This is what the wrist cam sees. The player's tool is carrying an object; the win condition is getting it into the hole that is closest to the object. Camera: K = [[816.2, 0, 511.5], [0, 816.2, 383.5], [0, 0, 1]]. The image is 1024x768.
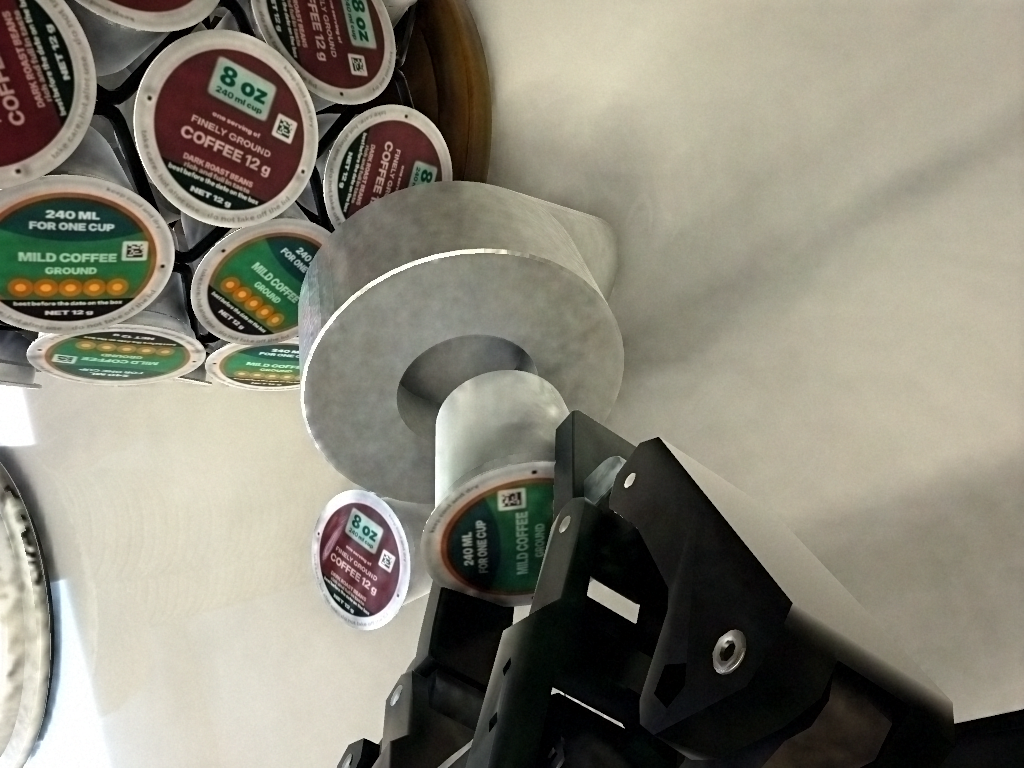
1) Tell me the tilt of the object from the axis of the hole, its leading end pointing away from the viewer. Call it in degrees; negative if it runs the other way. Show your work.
Leading end at (500, 417)
30 mm back along its center line: (517, 496)
If it were straight, that would be at (524, 496)
The difference has a component of 2.4 px toward the viewer
At about 2.66 px/mm, that's 2.4 / 2.66 = 0.9 mm
Its tail end leans asin(0.9 / 30) = 2° that way, so its leading end points away from the viewer
Answer: 2

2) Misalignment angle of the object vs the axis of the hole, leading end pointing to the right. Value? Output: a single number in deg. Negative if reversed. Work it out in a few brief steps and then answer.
Leading end at (500, 417)
30 mm back along its center line: (517, 496)
If it were straight, that would be at (524, 496)
The difference has a component of 6.5 px to the left
At about 4.02 px/mm, that's 6.5 / 4.02 = 1.6 mm
Its tail end leans asin(1.6 / 30) = 3° that way, so its leading end points to the right
Answer: 3
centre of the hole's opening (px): (468, 393)
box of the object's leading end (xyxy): [436, 367, 562, 464]
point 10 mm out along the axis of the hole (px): (475, 415)
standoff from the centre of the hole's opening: 13.4 mm
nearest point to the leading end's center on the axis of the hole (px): (477, 423)
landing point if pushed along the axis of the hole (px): (490, 387)
